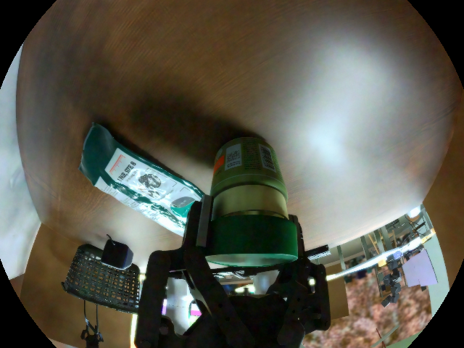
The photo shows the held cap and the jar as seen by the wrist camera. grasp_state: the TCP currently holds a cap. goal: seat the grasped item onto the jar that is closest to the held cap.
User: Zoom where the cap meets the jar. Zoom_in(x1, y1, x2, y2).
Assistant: zoom_in(170, 150, 320, 300)
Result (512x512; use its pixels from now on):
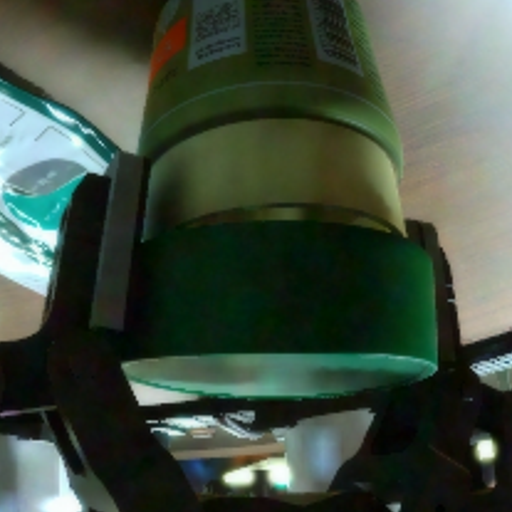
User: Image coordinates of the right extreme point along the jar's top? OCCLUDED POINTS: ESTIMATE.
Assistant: [407, 259]
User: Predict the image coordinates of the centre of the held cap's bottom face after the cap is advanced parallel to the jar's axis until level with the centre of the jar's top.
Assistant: [274, 263]
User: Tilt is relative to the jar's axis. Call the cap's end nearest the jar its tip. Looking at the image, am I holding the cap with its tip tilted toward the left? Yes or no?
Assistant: No
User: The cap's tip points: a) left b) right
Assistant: b
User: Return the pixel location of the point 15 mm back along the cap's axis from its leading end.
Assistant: [274, 347]
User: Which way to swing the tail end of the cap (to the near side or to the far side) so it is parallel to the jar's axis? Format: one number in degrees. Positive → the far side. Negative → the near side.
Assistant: -5
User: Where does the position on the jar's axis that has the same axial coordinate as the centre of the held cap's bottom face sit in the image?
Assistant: [276, 288]
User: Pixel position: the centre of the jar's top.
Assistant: [275, 270]
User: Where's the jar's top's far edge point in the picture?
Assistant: [277, 315]
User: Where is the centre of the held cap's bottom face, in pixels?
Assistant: [275, 281]
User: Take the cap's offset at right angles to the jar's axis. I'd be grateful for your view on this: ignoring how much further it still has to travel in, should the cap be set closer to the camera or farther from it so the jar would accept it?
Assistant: farther
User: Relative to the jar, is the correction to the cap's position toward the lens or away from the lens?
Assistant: Away from the lens
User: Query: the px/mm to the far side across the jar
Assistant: 1.7
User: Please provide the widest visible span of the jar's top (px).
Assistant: 268
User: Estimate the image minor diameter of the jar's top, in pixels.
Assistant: 111
